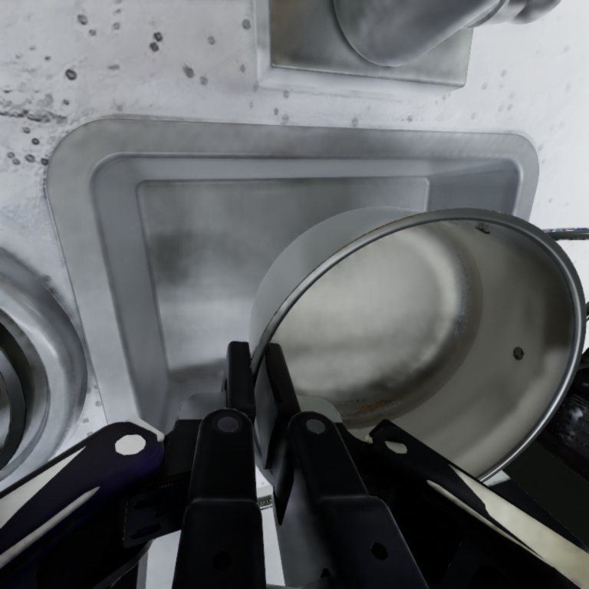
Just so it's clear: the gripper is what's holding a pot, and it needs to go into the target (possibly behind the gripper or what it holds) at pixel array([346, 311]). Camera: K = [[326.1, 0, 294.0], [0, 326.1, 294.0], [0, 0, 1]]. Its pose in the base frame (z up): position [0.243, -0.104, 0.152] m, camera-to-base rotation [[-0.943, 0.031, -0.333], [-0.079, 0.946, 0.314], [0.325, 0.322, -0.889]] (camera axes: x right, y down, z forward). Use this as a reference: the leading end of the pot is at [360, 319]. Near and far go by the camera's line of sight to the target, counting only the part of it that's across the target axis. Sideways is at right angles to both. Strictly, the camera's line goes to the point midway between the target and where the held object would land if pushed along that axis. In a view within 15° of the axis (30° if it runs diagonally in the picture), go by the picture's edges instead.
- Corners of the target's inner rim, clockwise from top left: [83, 156], [527, 158], [477, 388], [152, 475]
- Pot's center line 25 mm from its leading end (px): [381, 343]
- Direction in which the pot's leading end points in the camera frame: [-0.19, -0.37, 0.91]
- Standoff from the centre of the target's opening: 12.3 mm
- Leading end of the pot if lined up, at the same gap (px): [357, 320]
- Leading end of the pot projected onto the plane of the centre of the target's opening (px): [349, 310]
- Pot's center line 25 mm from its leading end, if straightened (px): [388, 340]
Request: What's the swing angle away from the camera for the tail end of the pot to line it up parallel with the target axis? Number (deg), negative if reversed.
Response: 5
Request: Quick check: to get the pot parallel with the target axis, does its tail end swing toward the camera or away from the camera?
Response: Away
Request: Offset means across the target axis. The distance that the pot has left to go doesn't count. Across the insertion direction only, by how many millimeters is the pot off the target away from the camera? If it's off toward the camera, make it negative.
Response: +1.3 mm
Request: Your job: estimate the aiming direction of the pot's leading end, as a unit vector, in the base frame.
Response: [-0.14, -0.05, -0.99]
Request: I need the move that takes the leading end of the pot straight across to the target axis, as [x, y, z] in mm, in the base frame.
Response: [1.8, 0.2, 0.0]
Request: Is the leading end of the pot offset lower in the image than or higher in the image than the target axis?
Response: Higher
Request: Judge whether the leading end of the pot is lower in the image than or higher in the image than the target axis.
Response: Higher
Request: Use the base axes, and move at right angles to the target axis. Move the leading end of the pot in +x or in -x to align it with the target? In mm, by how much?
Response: 1.8 mm +x
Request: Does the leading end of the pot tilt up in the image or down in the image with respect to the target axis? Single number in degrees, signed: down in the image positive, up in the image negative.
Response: -7
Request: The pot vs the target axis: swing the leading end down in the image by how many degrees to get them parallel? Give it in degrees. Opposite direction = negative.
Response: 7
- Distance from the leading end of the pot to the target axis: 1.8 mm
